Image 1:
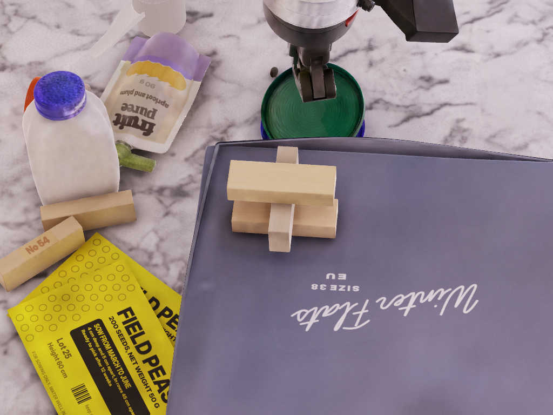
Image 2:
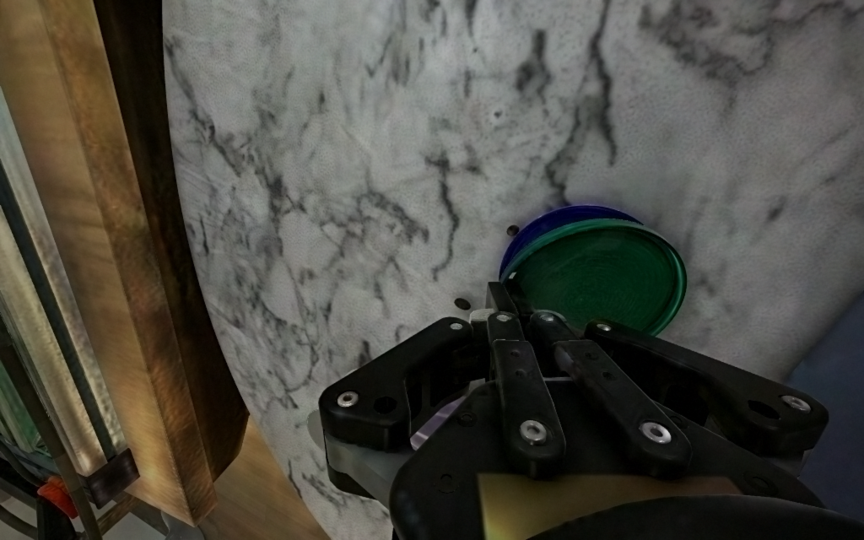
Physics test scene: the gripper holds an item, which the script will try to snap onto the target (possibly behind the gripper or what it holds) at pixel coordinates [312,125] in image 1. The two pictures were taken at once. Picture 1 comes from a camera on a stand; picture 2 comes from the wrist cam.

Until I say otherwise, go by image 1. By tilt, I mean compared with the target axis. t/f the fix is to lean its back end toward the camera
false

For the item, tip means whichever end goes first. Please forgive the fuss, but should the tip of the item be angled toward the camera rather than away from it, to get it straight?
Yes

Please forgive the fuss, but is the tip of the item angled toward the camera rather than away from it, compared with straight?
No

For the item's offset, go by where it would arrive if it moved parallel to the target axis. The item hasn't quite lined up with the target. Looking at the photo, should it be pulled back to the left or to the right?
It should be pulled back to the left.

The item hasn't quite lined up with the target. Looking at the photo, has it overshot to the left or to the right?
It has overshot to the right.

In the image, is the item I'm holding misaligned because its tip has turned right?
Yes

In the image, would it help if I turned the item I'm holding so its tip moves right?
No

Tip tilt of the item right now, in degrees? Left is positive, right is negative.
-13°
